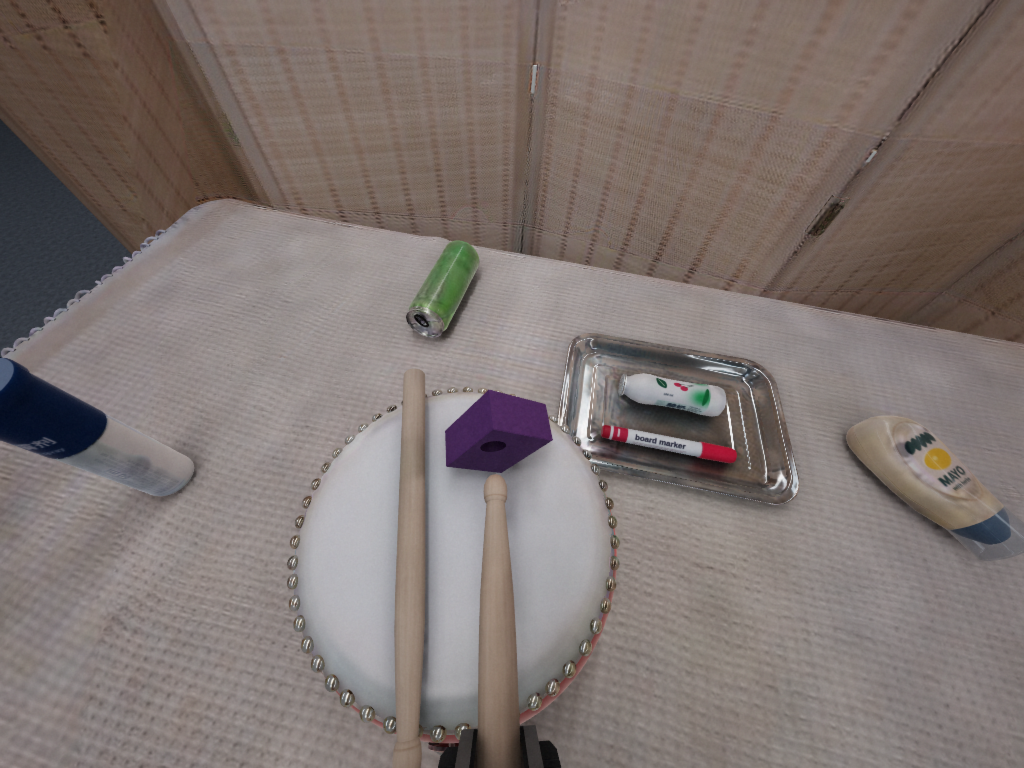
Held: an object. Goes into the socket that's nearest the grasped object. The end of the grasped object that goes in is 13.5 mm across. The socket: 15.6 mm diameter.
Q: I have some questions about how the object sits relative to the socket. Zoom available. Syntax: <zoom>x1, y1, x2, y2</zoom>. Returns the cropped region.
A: <zoom>430, 410, 600, 580</zoom>
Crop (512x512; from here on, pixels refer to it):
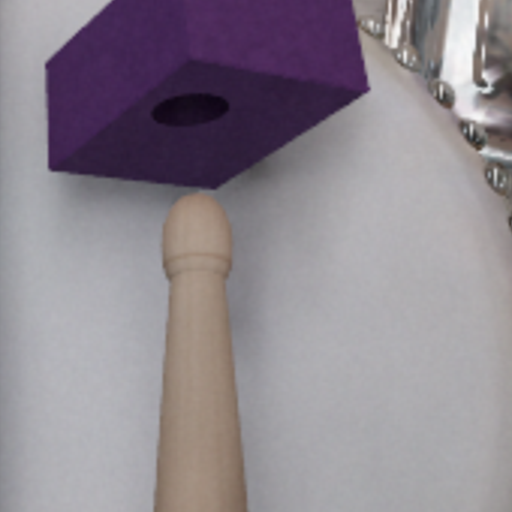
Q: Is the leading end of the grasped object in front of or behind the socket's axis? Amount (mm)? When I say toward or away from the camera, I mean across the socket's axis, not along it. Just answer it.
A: Behind, 2.5 mm
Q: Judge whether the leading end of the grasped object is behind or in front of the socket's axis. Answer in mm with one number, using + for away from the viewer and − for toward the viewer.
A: +2.5
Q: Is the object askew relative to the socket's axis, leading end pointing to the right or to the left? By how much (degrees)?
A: Right, 5°
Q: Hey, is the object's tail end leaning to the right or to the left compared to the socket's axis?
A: Left
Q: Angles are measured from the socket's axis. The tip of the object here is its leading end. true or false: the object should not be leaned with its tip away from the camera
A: true
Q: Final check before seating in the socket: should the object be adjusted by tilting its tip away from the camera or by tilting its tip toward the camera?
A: It should be adjusted by tilting its tip 4° toward the camera.
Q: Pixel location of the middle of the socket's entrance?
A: [190, 110]
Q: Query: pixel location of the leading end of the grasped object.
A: [196, 195]
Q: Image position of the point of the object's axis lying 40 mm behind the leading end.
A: [199, 416]
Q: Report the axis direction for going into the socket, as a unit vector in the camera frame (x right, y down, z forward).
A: [-0.13, -0.83, 0.54]
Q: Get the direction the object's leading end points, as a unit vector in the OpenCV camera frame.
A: [-0.04, -0.79, 0.61]
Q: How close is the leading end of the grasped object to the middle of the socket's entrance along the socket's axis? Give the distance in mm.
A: 16.7 mm
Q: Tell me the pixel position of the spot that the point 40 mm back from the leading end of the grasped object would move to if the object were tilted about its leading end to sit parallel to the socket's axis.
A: [219, 418]
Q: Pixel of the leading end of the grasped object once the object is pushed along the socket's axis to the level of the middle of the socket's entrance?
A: [188, 115]
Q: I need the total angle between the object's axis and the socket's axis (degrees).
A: 7°
